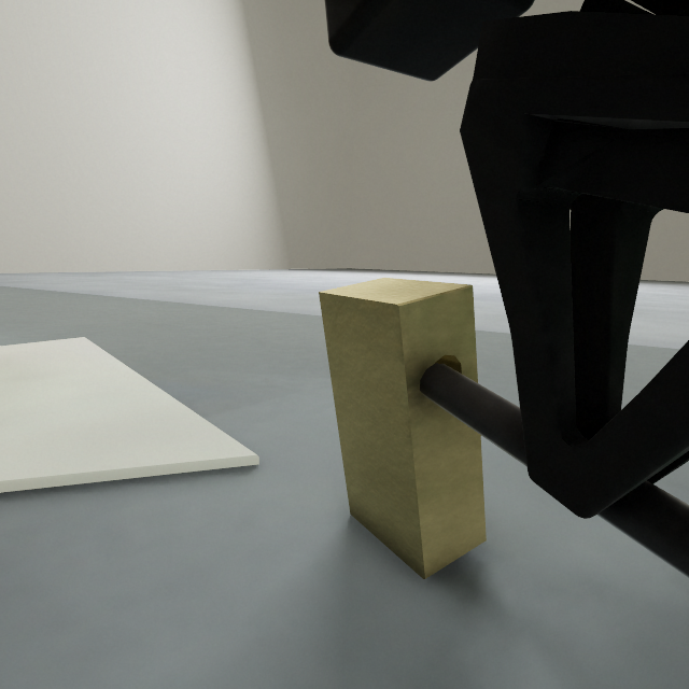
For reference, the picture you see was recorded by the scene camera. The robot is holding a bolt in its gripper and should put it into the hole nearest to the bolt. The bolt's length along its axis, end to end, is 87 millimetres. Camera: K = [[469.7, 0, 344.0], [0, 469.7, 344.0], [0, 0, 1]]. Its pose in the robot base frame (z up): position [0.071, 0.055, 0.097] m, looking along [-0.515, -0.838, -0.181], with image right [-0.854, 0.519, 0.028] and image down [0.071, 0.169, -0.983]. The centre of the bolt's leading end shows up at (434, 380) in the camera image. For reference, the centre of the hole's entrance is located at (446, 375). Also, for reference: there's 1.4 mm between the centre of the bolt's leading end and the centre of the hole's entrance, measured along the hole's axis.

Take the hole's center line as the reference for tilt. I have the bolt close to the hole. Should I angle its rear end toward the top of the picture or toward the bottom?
Top
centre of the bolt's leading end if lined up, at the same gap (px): (449, 376)
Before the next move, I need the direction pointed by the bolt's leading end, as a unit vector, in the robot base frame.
[0.02, -0.98, 0.20]
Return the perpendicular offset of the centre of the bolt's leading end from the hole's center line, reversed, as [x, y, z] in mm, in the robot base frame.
[-6.1, 0.0, 0.4]
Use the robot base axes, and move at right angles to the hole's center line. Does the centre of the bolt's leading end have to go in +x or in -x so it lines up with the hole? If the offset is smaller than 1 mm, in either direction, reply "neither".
-x
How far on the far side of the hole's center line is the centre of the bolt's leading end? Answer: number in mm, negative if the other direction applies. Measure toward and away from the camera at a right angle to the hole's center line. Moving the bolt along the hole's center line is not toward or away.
-5.6
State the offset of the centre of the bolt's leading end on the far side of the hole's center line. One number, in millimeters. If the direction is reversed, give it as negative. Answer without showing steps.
-5.6
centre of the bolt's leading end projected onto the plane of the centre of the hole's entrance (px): (430, 378)
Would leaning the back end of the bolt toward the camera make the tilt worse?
No
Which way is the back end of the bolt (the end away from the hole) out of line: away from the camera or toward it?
Away from the camera
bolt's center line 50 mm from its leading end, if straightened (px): (599, 436)
